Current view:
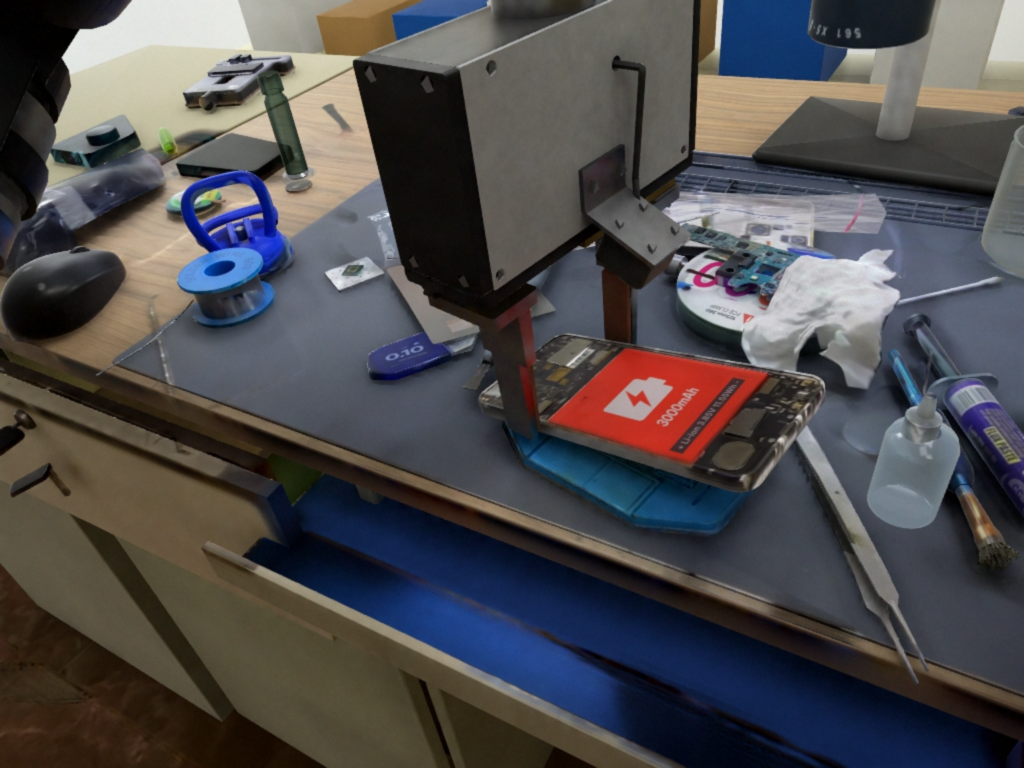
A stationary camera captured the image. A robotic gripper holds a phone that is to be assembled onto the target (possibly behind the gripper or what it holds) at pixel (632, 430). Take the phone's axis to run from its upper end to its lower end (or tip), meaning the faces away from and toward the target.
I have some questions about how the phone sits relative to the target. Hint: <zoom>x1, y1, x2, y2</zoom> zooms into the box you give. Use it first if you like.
<zoom>390, 200, 920, 730</zoom>
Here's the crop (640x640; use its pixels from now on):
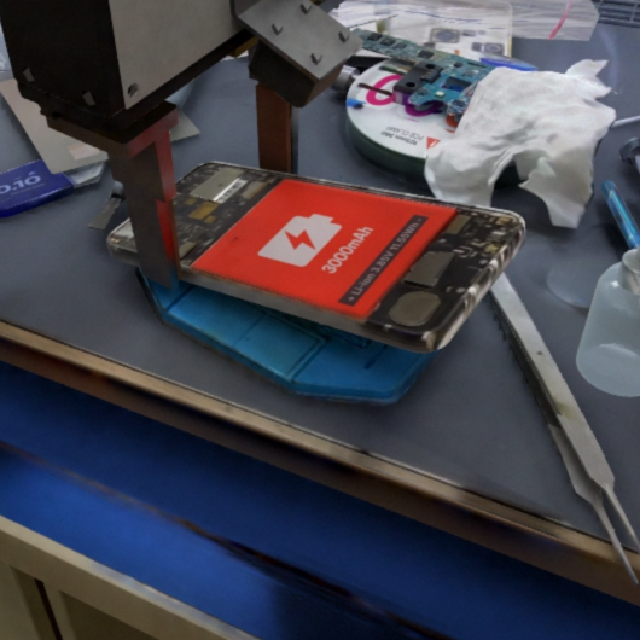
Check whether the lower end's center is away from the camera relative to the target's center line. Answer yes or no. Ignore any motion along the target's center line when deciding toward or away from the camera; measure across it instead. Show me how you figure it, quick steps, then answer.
Lower end at [298, 246], target at [293, 277]
Gap along the axis ≈ 20.2 mm
Pushed straight on, it lands at [298, 284]
Its miss has a component of 6.6 px toward the camera
Scale that way ≈ 1.69 px/mm
Offset = 6.6 / 1.69 = 3.9 mm
=> no
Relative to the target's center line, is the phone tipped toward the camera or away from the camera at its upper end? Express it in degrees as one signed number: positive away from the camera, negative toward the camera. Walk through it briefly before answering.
Lower end at [298, 246]
10 mm back along its center line: [294, 225]
If it were straight, that would be at [298, 227]
The difference has a component of 1.8 px away from the camera
At about 1.67 px/mm, that's 1.8 / 1.67 = 1.1 mm
Its upper end leans asin(1.1 / 10) = 6° that way, so its lower end points toward the camera
=> 6
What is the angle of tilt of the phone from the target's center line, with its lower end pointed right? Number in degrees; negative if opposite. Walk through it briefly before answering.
Lower end at [298, 246]
10 mm back along its center line: [294, 225]
If it were straight, that would be at [298, 227]
The difference has a component of 4.8 px left
At about 2.63 px/mm, that's 4.8 / 2.63 = 1.8 mm
Its upper end leans asin(1.8 / 10) = 10° that way, so its lower end points right
=> 10
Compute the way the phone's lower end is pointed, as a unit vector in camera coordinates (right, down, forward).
[0.27, 0.82, 0.50]
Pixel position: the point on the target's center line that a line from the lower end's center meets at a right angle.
[293, 240]
